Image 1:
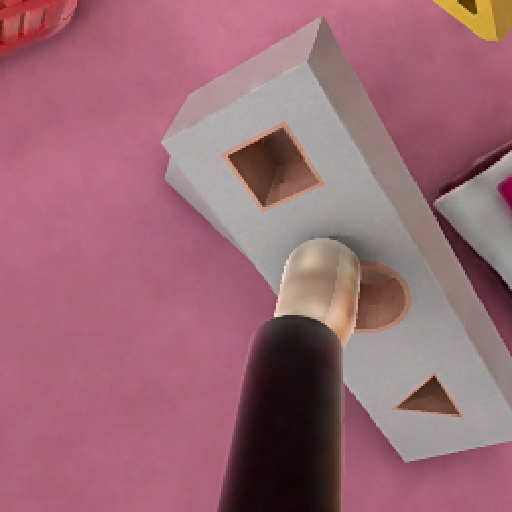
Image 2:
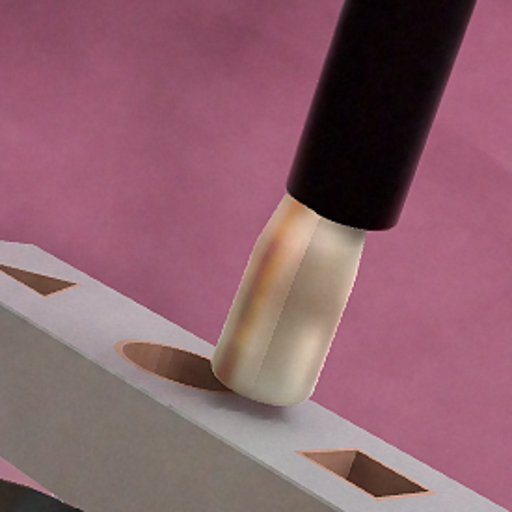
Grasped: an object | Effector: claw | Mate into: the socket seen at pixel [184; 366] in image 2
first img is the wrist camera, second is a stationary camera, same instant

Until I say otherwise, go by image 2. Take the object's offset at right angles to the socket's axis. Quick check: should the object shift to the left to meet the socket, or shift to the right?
It should shift to the left.
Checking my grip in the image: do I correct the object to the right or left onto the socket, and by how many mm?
Left, 17 mm
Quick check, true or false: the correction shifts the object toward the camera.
False
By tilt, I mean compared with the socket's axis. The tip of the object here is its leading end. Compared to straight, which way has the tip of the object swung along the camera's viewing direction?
Away from the camera
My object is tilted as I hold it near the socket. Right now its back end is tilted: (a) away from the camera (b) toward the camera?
b
